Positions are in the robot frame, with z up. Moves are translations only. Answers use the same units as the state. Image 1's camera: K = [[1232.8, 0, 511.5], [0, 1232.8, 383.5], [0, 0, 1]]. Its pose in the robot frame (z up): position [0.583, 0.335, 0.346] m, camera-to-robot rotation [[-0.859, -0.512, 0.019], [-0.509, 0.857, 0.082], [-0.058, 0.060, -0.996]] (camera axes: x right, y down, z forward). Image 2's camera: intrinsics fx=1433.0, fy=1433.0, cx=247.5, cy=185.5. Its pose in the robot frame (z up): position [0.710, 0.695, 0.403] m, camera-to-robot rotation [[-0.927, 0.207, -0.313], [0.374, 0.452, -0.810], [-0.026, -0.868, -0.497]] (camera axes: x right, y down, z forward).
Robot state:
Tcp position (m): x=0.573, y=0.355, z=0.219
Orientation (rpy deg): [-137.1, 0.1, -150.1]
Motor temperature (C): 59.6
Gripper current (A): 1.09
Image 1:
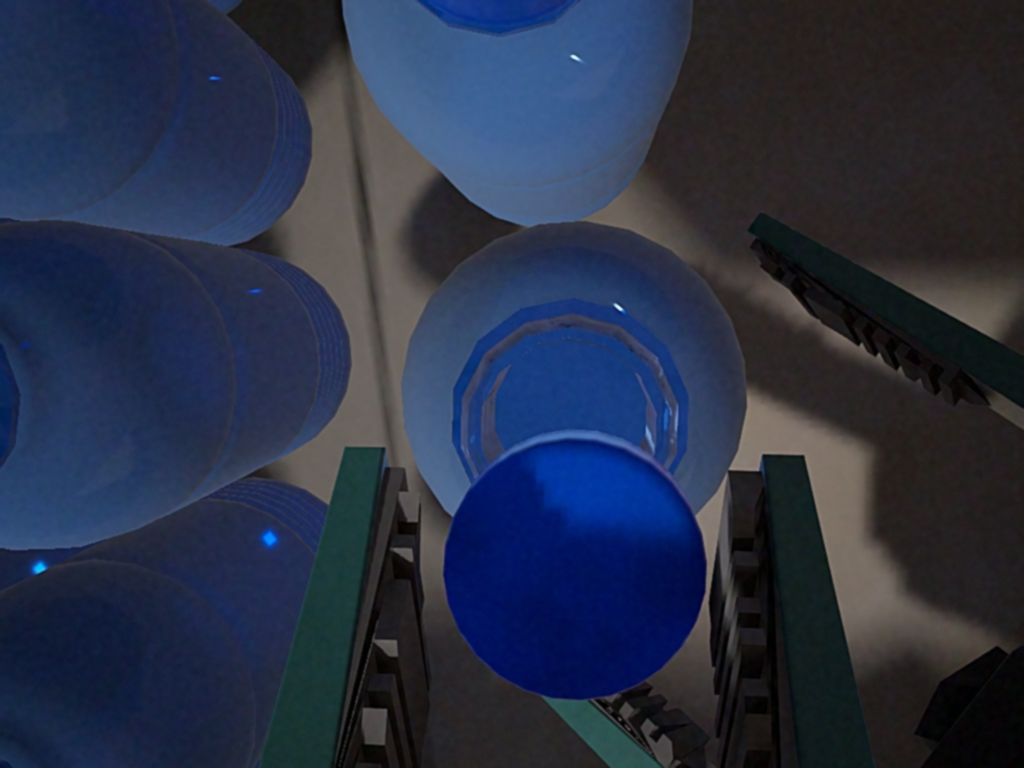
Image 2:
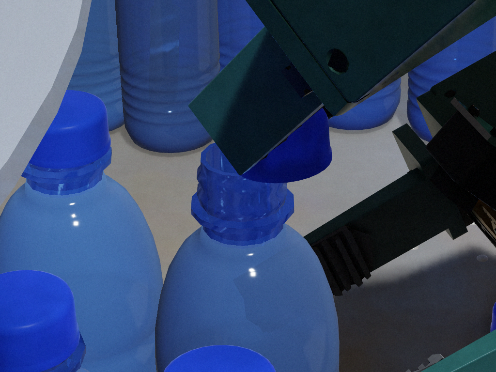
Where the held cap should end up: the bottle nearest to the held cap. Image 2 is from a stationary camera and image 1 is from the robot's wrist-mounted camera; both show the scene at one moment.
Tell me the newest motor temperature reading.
59.6 C
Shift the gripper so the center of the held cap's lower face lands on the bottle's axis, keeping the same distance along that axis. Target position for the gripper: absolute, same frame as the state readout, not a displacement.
x=0.581, y=0.343, z=0.219
